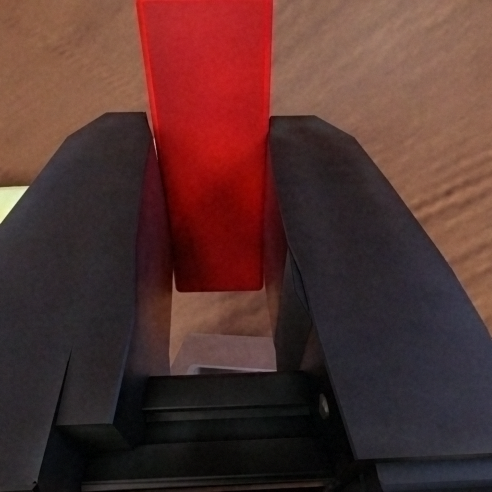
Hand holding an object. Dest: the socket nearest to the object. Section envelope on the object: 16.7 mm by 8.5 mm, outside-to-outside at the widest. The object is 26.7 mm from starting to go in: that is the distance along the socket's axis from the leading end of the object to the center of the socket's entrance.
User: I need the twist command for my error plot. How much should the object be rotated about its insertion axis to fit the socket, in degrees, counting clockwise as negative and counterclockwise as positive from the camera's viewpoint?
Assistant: -11°

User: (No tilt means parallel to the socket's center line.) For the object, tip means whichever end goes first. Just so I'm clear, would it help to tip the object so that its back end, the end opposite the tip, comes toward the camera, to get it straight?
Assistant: No

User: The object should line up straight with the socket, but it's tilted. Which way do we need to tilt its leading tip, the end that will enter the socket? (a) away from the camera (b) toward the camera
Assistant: b

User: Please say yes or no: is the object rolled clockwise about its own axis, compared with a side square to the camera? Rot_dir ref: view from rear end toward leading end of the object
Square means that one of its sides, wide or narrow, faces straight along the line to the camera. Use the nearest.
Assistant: Yes

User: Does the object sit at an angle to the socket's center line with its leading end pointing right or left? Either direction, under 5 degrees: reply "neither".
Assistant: neither

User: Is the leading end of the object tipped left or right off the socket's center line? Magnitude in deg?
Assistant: Left, 1 degree
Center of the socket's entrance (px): [230, 385]
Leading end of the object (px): [220, 278]
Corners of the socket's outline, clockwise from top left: [195, 366], [275, 372], [270, 407], [182, 399]
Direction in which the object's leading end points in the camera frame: [0.00, 0.79, 0.61]
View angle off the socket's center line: 48 degrees
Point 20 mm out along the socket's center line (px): [225, 308]
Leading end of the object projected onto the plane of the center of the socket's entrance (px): [227, 385]
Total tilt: 15 degrees
